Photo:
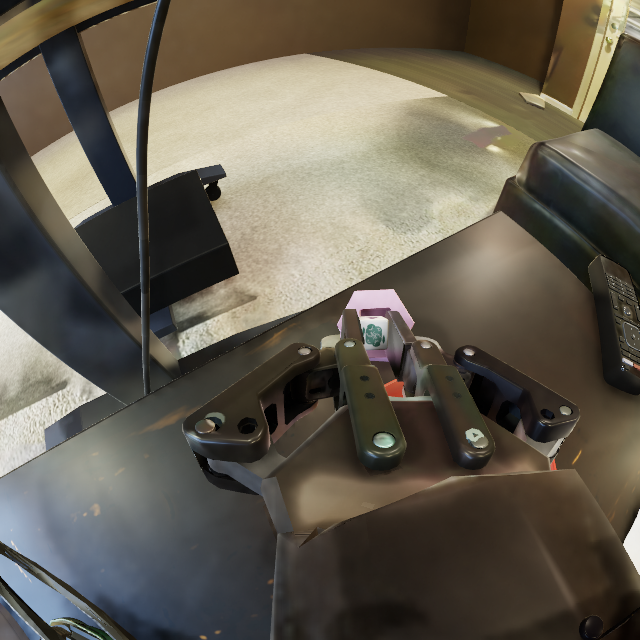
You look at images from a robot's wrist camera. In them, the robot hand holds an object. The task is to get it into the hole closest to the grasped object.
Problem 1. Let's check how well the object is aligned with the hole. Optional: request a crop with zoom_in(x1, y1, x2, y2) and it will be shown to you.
zoom_in(330, 280, 430, 380)
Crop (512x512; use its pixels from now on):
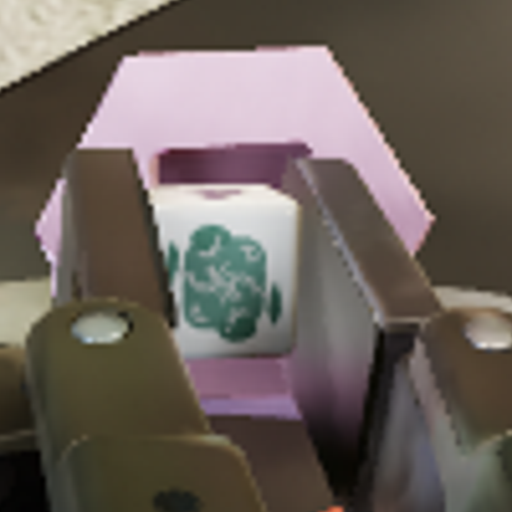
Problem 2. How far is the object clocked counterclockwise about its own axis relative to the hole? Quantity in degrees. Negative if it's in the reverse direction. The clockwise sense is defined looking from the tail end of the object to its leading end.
-2.8
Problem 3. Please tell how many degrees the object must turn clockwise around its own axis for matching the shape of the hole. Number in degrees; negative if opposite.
-2.8
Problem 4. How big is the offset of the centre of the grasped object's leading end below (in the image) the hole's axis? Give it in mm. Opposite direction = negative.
+3.3
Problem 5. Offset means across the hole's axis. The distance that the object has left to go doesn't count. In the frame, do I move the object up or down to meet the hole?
up
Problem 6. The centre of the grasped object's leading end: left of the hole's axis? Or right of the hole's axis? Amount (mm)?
3.7 mm left
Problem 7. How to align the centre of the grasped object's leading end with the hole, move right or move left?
right
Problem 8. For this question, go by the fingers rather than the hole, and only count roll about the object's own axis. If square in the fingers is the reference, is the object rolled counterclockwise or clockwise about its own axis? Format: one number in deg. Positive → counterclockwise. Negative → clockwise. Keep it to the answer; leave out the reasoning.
+1.9
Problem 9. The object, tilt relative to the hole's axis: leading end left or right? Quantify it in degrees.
12.8° left
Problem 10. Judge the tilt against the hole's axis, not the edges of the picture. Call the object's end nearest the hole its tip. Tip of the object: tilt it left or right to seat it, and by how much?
Right by 12.8°
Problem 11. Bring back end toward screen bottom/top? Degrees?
Toward screen top, 6.0°
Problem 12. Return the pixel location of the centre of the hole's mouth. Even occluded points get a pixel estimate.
[231, 226]
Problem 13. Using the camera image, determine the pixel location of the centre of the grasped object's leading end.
[196, 258]
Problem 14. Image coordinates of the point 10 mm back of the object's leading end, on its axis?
[211, 273]
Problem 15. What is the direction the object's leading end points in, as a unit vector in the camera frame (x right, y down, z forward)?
[-0.01, -0.13, 0.99]
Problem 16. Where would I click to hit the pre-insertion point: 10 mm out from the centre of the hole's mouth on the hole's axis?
[227, 230]
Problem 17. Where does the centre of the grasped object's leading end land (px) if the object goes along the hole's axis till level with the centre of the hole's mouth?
[199, 255]
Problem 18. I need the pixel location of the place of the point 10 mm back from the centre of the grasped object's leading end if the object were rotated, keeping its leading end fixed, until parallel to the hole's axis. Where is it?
[190, 263]
